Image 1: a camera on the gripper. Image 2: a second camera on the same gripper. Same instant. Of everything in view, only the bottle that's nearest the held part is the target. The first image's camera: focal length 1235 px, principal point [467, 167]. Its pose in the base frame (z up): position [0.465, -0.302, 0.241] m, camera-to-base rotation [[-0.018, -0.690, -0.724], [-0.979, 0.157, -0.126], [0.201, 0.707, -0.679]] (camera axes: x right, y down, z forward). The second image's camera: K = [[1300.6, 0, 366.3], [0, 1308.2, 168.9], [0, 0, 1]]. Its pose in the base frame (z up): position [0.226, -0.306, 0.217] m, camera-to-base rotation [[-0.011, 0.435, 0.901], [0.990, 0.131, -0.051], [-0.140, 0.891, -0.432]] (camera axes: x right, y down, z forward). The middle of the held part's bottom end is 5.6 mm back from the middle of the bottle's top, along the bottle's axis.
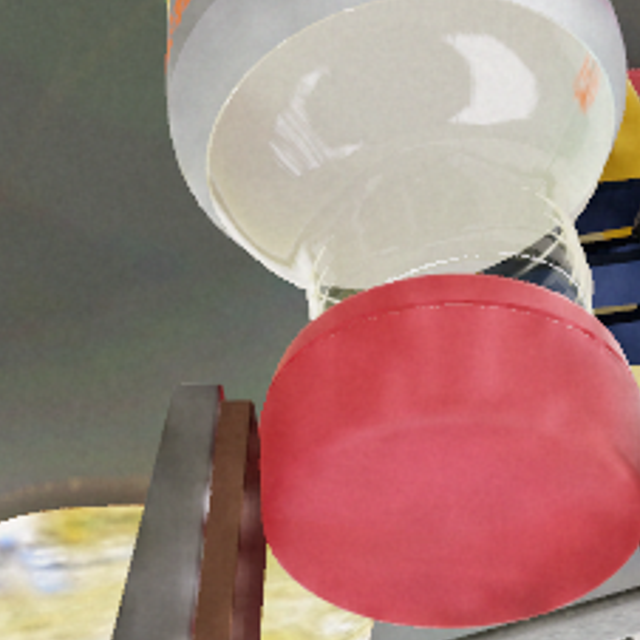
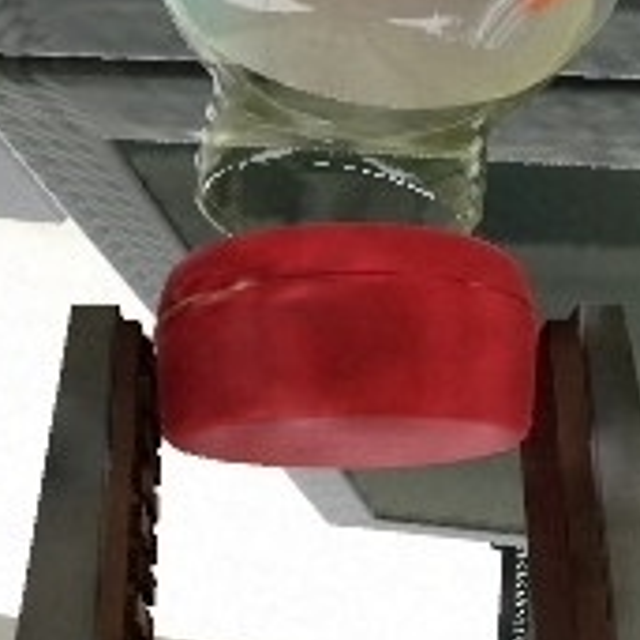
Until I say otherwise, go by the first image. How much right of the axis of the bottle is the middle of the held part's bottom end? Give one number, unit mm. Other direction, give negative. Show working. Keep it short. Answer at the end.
Leading end at [451, 388], bottle at [461, 341]
Gap along the axis ≈ 5.6 mm
Pushed straight on, it lands at [442, 345]
Its miss has a component of 19.7 px left
Scale that way ≈ 9.16 px/mm
Offset = 19.7 / 9.16 = 2.2 mm
Answer: -2.2
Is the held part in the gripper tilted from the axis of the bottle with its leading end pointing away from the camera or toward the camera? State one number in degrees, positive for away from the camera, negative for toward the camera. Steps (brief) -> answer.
If it were straight, the held part would be seen about 57° from end-on
It's seen about 51° from end-on
Its back end leans 57 - 51 = 6° toward the camera, so its leading end points away from the camera
Answer: 6
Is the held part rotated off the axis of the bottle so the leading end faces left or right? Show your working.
Leading end at [451, 388]
10 mm back along its center line: [454, 467]
If it were straight, that would be at [471, 470]
The difference has a component of 14.9 px left
At about 9.99 px/mm, that's 14.9 / 9.99 = 1.5 mm
Its back end leans asin(1.5 / 10) = 9° that way, so its leading end points right
Answer: right
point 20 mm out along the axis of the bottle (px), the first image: [501, 504]
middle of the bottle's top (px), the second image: [332, 222]
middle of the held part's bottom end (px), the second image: [345, 273]
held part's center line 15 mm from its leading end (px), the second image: [347, 416]
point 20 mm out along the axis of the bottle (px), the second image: [302, 404]
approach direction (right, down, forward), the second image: [0.14, -0.89, 0.43]
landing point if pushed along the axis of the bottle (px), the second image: [352, 224]
